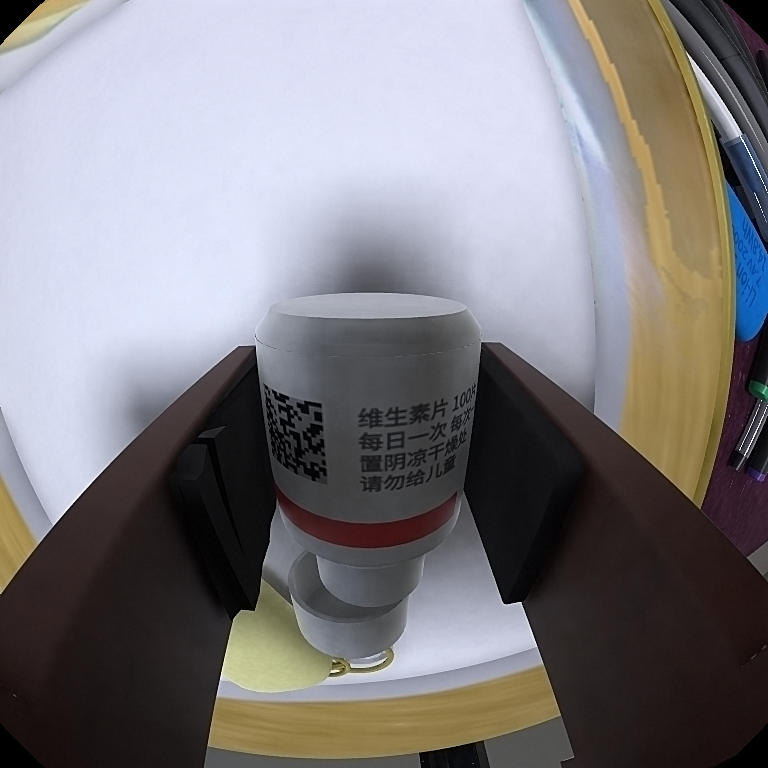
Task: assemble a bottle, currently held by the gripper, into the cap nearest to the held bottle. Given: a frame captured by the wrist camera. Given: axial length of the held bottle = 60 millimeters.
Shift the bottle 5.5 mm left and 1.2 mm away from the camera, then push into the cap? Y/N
No. Tilt the bottle's tail end 4.1° away from the camera, pivoting on its leading end. Then make that move, and push it straight in.
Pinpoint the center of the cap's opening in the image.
[348, 575]
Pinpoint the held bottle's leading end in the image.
[370, 565]
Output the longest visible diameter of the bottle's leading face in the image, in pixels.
104
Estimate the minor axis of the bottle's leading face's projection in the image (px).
76
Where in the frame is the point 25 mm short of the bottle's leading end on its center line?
[369, 483]
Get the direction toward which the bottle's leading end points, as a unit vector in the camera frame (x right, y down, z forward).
[-0.01, 0.94, 0.35]
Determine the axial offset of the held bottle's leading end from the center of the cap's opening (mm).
4.6
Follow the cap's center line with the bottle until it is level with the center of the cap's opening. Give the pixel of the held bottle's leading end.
[371, 577]
